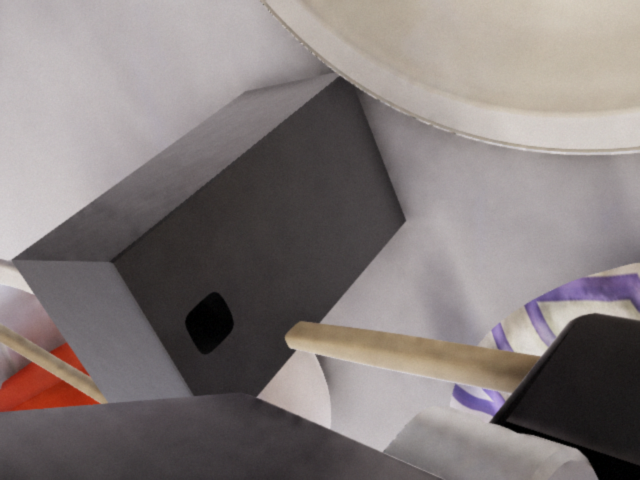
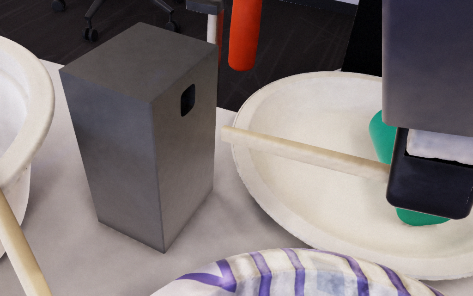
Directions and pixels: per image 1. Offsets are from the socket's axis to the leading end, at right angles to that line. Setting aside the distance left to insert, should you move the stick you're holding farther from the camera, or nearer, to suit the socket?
Nearer
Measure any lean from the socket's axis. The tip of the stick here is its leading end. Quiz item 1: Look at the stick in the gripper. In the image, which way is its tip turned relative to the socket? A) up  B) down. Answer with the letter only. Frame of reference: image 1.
A
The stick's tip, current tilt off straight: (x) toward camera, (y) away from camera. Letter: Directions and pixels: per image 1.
y
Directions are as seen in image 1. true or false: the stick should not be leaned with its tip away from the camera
true
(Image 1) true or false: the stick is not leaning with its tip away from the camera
false
